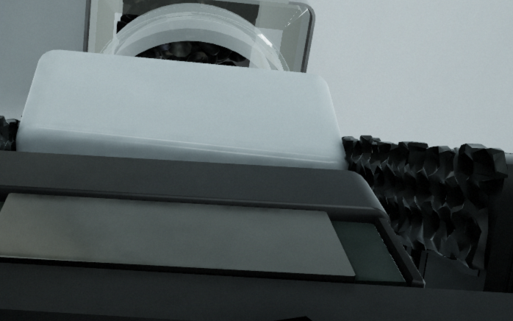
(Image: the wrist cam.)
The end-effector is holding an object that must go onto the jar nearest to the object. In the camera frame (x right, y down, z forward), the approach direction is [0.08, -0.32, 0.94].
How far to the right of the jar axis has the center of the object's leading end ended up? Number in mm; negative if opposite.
-4.0

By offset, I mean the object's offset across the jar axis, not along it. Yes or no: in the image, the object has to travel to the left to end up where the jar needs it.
No

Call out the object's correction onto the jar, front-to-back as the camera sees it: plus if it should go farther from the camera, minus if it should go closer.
-3.1 mm

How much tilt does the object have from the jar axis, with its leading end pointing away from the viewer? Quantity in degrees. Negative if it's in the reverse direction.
-16.6

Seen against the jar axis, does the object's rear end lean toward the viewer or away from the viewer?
away
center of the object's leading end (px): (170, 167)
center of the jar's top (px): (188, 132)
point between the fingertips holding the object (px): (172, 162)
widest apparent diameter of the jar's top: 217 px
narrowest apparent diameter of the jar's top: 194 px
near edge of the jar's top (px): (192, 27)
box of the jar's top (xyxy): [83, 30, 296, 224]
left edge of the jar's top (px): (80, 127)
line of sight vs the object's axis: 44.5 degrees
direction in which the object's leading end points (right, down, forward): [0.06, -0.58, 0.81]
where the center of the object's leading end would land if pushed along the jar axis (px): (171, 143)
